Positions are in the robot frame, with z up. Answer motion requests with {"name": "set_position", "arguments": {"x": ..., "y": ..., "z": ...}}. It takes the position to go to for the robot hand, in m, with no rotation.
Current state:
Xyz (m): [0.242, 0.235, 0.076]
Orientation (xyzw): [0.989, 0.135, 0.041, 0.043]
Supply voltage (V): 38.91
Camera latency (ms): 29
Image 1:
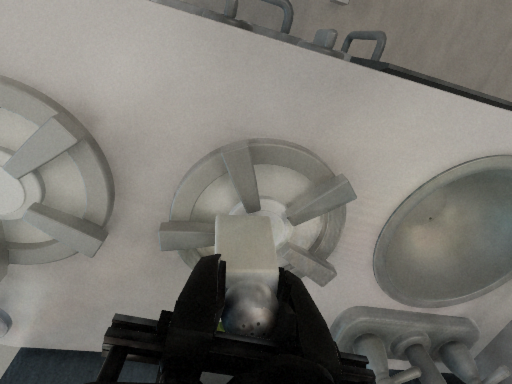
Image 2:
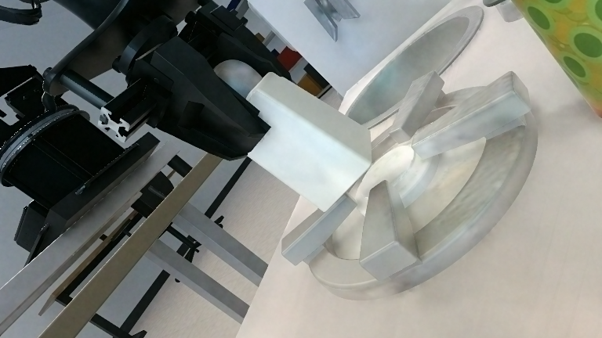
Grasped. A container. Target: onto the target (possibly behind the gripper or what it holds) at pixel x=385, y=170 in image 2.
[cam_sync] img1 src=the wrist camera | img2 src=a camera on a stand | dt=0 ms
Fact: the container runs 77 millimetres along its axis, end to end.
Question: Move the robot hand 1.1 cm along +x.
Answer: {"name": "set_position", "arguments": {"x": 0.253, "y": 0.235, "z": 0.076}}
